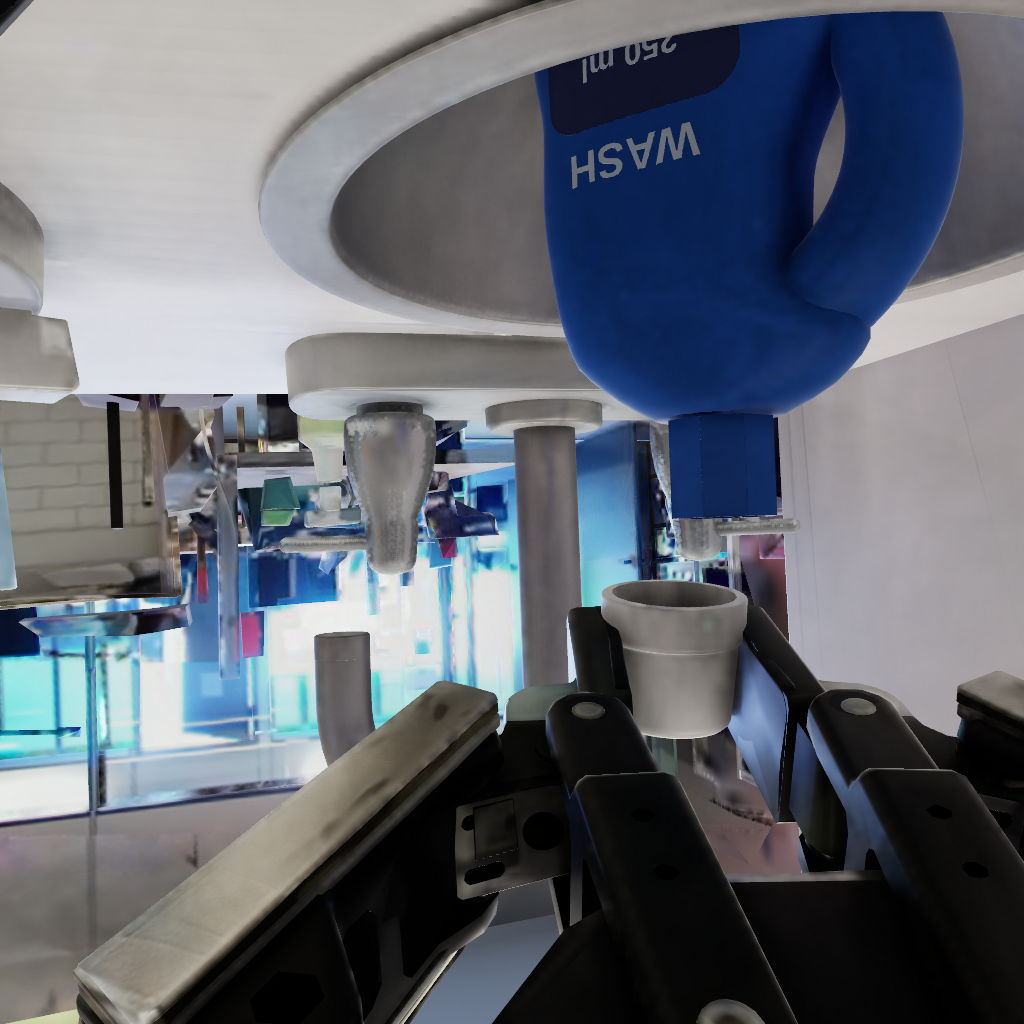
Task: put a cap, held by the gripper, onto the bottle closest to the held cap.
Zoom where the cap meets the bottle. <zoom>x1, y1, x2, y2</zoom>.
<zoom>490, 470, 820, 800</zoom>
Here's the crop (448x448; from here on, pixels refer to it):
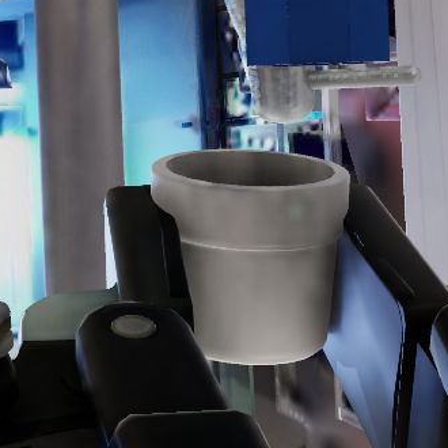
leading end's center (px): (249, 167)
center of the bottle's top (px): (316, 65)
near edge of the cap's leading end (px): (245, 189)
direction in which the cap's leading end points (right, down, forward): [0.01, -0.99, -0.12]
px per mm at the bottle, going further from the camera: 0.3
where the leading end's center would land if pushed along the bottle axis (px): (244, 66)
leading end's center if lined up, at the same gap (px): (321, 160)
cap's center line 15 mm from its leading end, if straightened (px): (254, 283)

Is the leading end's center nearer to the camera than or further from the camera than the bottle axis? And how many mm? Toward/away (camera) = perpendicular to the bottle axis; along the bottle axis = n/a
Can't tell exactly from this view: probably between 16 mm nearer and 7 mm further. I'd look again from closer, or from another side.

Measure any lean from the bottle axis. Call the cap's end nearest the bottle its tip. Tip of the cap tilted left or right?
Right

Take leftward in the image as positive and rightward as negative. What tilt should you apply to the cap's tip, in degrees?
4°

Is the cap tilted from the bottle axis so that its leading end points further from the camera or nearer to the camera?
nearer
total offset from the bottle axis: 15 mm
